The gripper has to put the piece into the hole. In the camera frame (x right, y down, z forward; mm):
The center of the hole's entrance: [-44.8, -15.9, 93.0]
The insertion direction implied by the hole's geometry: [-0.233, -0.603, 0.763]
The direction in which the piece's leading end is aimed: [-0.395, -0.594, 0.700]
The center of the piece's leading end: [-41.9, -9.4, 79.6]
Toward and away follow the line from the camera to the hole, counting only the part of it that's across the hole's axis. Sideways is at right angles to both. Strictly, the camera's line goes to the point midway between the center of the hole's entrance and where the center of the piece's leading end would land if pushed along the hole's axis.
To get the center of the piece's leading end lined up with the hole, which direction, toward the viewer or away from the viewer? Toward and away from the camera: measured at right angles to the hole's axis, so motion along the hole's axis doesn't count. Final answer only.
away
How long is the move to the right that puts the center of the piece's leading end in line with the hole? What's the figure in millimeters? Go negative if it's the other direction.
2
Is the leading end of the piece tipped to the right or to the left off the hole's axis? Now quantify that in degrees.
9° left
